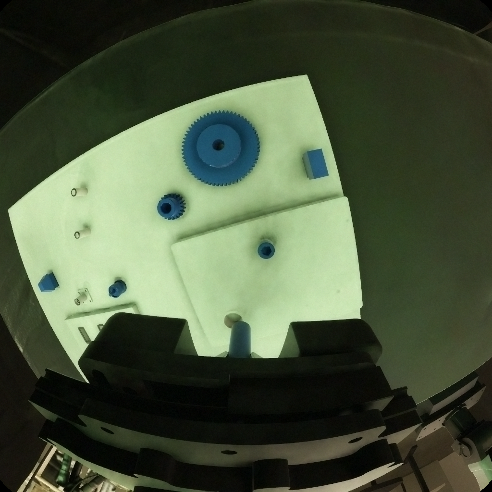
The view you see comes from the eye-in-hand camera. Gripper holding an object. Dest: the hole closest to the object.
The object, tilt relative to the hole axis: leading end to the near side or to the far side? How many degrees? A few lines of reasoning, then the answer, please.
Leading end at (241, 329)
30 mm back along its center line: (239, 351)
If it were straight, that would be at (239, 351)
The difference has a component of 0.6 px to the near side
At about 1.04 px/mm, that's 0.6 / 1.04 = 0.6 mm
Its tail end leans asin(0.6 / 30) = 1° that way, so its leading end points to the far side
Answer: 1° to the far side
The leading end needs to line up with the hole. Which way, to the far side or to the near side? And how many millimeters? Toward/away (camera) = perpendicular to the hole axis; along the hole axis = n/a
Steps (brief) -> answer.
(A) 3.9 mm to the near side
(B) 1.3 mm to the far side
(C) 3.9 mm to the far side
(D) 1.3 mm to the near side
Leading end at (241, 329), hole at (233, 321)
Gap along the axis ≈ 17.2 mm
Pushed straight in, it lands at (241, 318)
Its miss has a component of 3.7 px to the near side
Scale that way ≈ 0.94 px/mm
Offset = 3.7 / 0.94 = 3.9 mm
Answer: C
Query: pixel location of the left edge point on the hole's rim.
(223, 320)
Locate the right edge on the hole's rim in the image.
(242, 322)
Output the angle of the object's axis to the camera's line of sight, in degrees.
33
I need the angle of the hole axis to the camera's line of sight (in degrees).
33
